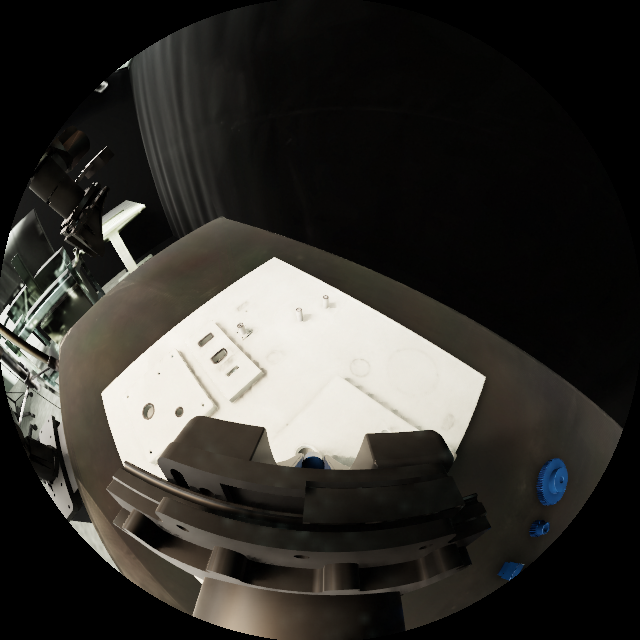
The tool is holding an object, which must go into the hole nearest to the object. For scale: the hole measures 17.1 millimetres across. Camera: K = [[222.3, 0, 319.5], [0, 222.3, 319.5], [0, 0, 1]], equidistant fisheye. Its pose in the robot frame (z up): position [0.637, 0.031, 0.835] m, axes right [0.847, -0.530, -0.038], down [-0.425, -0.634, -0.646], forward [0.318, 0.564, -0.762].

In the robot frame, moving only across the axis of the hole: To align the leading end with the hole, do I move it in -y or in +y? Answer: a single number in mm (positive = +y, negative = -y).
8.5
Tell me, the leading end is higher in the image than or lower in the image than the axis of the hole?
Lower
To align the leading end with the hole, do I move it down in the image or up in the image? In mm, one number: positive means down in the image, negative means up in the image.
-5.4
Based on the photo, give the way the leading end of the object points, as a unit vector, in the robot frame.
[0.04, 0.19, -0.98]
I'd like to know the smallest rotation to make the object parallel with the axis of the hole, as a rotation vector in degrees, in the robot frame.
[-11, 2, 0]
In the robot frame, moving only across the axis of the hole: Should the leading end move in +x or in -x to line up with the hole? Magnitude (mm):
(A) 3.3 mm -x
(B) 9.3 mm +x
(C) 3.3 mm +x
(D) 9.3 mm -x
A
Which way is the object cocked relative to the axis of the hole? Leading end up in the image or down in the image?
Up
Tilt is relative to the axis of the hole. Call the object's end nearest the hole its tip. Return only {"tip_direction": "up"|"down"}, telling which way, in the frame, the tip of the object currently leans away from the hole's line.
{"tip_direction": "up"}
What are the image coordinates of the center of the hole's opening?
[305, 454]
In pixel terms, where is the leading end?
[313, 460]
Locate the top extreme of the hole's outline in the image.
[305, 445]
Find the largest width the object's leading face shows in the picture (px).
19 px
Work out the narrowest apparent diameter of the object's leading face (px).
17 px
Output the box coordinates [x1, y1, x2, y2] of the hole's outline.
[295, 445, 315, 463]
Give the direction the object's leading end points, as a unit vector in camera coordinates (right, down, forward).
[-0.03, 0.50, 0.87]
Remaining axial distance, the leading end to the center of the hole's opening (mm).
Hard to tell when looking along the axis: probably 0 to 19 mm. A side view would help.
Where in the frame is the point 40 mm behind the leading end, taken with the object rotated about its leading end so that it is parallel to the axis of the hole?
[309, 455]
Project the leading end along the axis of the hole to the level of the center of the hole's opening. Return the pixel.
[313, 460]
